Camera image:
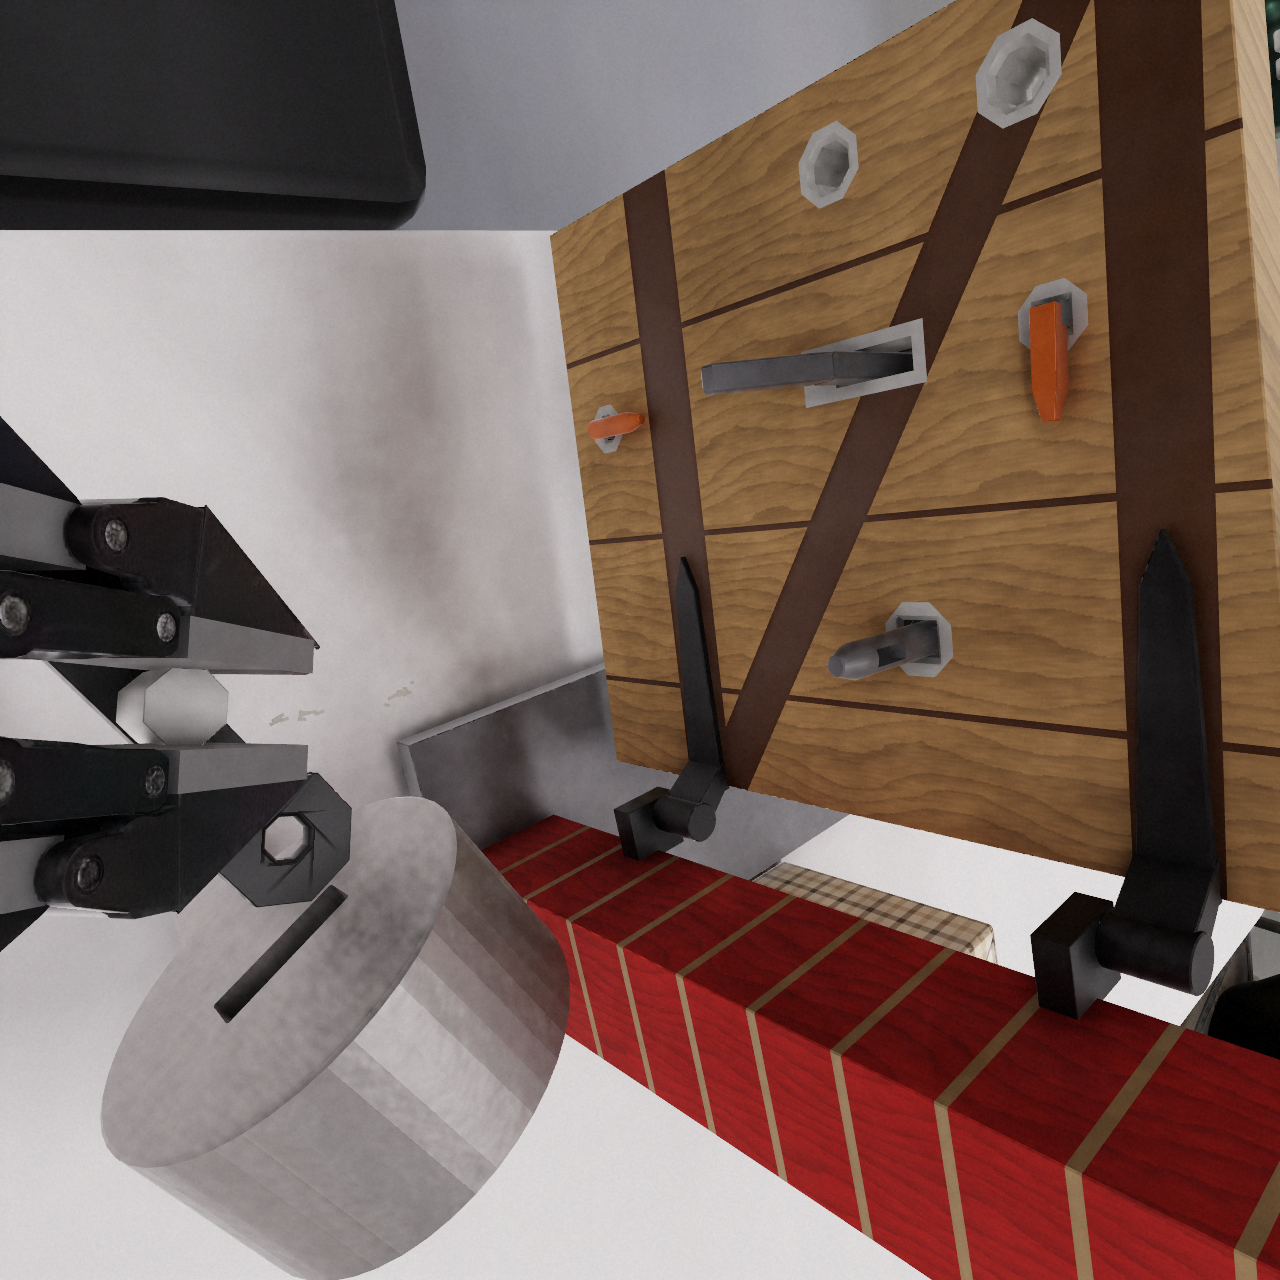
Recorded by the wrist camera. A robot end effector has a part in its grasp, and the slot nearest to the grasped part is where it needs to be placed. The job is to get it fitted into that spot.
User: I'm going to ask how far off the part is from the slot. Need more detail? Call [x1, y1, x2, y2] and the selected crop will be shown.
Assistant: [60, 630, 630, 1200]
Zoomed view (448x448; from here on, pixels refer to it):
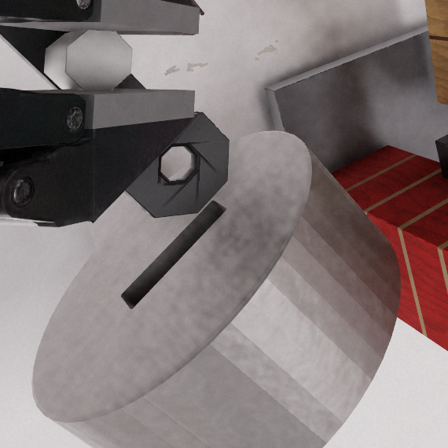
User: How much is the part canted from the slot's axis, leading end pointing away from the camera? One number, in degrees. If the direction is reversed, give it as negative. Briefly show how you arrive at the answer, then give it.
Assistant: If it were straight, the part would be seen about 65° from end-on
It's seen about 68° from end-on
Its back end leans 68 - 65 = 3° farther from the camera, so its leading end points closer to the camera
So: -3
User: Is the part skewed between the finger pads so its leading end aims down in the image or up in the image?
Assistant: Down
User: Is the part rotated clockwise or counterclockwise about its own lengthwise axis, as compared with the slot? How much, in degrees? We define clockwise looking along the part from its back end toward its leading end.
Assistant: Counterclockwise, 5°
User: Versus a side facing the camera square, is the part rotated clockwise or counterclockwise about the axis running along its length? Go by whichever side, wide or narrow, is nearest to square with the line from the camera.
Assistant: Counterclockwise
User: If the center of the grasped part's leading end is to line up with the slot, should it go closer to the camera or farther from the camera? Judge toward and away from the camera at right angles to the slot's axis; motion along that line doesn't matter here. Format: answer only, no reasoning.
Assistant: Farther
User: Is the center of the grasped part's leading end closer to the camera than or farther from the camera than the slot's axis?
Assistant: Closer
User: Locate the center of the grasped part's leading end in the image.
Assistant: (209, 195)
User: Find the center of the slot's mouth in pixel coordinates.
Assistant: (174, 251)
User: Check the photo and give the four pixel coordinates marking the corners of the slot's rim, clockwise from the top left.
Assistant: (212, 199), (227, 209), (131, 310), (120, 295)
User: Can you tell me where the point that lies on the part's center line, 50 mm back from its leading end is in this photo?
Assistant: (70, 58)
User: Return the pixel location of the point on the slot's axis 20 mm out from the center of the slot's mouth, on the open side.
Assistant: (120, 202)
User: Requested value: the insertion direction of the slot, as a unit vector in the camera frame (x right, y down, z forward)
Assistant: [0.49, 0.76, 0.43]
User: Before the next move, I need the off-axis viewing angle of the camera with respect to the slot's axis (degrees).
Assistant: 64°
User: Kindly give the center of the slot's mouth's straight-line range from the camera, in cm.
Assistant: 20.6 cm
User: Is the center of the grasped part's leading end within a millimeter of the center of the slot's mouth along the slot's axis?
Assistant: No
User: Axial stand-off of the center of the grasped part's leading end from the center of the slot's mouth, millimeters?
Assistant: 4.8 mm
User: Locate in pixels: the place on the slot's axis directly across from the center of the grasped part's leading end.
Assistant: (162, 240)
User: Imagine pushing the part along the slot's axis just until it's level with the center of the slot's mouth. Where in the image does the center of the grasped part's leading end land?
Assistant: (221, 207)
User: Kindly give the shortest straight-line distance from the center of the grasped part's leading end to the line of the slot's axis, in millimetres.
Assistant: 15.3 mm
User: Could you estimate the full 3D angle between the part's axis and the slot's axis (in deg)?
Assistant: 3°
